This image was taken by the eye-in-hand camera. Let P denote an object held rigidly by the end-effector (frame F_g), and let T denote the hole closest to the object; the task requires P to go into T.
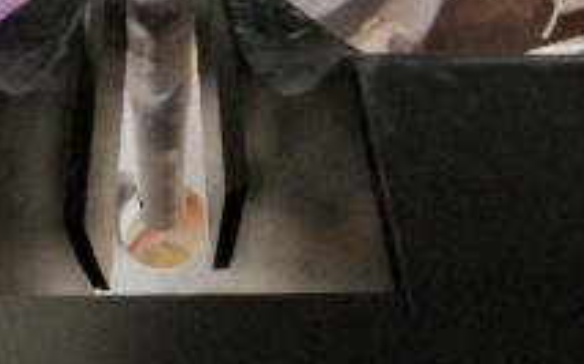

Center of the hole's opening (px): (163, 221)
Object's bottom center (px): (162, 209)
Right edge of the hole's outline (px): (207, 221)
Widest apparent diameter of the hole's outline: 92 px
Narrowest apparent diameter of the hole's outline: 88 px
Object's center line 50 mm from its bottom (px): (160, 131)
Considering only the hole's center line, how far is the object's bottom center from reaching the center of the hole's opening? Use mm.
Unclear when looking along the axis: roughly 0 to 11 mm. A look from the side would settle it.
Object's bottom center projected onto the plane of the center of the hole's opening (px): (162, 214)
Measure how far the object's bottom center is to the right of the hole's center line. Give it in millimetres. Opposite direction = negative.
0
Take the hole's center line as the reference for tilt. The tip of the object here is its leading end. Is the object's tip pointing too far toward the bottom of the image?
Yes
